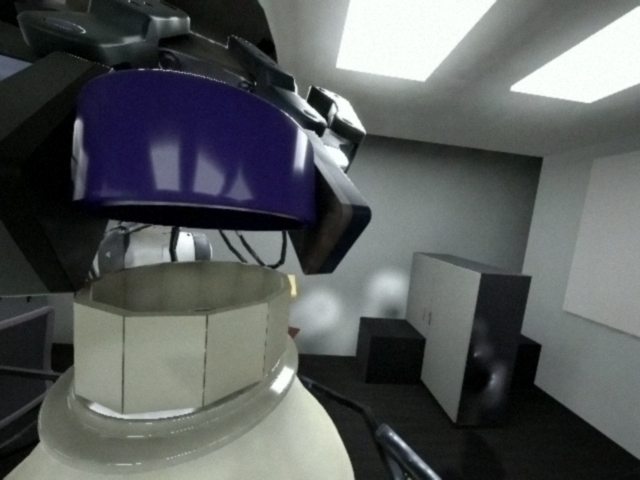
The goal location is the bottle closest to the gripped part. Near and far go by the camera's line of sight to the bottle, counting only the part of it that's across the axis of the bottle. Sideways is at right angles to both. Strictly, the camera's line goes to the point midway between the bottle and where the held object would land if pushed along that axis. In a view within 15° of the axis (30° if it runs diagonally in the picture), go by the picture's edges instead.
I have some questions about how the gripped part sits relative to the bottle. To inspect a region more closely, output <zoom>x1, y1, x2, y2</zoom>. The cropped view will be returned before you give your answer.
<zoom>20, 50, 410, 440</zoom>
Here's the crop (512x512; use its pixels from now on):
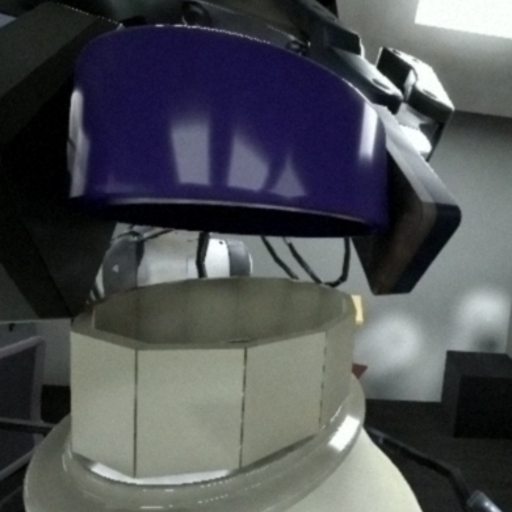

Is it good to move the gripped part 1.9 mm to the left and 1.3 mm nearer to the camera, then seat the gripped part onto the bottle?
No. Tilt the gripped part's top 9° nearer to the camera, pivoting on its bottom. Then make that move, and push it straight on.
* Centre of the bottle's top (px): (242,299)
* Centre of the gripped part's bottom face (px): (259,229)
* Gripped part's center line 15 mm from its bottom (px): (261,134)
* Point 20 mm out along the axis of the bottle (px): (248,166)
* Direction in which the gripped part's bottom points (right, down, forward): [-0.01, 1.00, -0.04]
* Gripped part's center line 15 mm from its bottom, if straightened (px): (264,130)
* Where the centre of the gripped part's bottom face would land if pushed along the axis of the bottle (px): (255,296)
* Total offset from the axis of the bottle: 2.3 mm
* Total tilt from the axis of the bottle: 9°
